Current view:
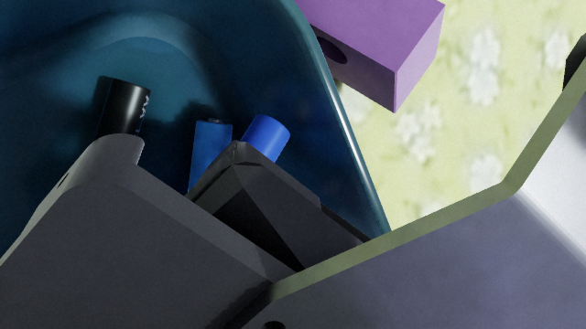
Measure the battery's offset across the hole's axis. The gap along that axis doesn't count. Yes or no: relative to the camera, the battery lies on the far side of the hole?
No
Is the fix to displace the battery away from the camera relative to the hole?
Yes
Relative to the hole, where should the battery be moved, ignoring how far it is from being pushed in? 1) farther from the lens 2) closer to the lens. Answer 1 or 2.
1
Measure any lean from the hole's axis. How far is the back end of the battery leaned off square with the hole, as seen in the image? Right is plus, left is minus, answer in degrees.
5°
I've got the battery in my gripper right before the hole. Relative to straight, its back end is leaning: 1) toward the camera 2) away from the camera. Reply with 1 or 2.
1
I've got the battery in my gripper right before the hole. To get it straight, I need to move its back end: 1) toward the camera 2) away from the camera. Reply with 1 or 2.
2
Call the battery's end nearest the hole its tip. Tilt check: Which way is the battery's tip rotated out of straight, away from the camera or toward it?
The tip is rotated 11° away from the camera.
